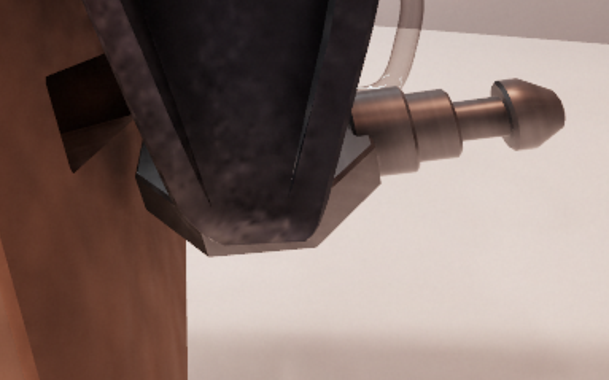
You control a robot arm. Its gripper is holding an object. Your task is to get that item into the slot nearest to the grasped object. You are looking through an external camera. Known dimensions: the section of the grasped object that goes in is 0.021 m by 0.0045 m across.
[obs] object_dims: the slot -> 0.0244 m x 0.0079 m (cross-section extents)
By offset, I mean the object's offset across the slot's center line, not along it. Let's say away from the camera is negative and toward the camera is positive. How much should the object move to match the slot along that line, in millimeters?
+2.4 mm
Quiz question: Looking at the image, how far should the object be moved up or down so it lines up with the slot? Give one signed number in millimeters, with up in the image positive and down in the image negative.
+7.0 mm
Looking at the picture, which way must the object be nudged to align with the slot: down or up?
Up
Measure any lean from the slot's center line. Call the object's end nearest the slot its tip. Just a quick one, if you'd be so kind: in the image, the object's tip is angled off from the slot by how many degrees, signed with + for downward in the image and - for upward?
-6°
